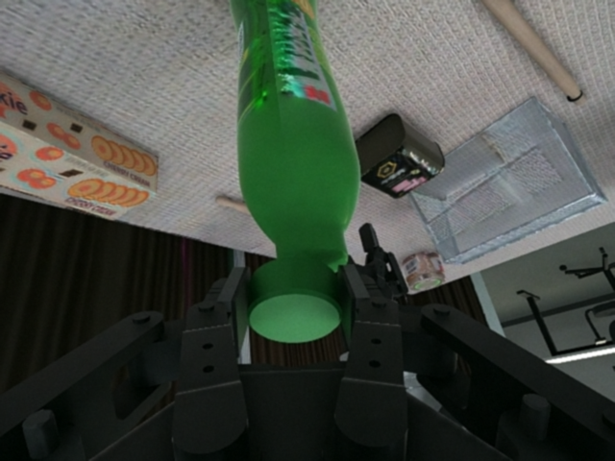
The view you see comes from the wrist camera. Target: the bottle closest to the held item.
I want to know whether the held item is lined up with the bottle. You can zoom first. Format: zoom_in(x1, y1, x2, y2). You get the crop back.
zoom_in(190, 200, 390, 400)
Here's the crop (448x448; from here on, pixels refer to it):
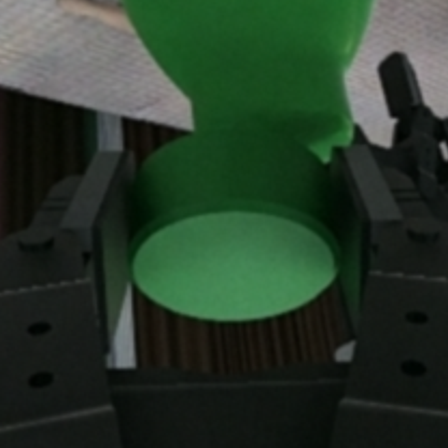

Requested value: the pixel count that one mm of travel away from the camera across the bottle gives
1.8

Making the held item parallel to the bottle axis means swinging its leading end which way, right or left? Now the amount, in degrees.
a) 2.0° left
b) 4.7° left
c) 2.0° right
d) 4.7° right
b

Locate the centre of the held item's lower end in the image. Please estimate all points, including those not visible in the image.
(233, 194)

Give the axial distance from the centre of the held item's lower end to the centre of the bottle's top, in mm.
10.0 mm

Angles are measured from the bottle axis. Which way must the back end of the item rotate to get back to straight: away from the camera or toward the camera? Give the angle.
Away from the camera, 17.4°

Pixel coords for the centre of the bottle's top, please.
(276, 149)

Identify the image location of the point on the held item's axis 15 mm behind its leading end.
(233, 259)

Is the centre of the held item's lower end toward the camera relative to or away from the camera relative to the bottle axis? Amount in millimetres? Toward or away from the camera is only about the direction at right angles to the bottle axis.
Toward, 3.9 mm

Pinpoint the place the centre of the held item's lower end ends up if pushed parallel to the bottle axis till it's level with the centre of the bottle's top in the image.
(227, 148)

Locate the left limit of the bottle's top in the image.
(198, 159)

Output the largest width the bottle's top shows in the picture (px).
156 px

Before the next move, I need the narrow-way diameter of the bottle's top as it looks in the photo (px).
60 px

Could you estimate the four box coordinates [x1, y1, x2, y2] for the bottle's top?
[198, 114, 353, 178]

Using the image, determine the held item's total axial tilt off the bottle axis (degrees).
18.0°
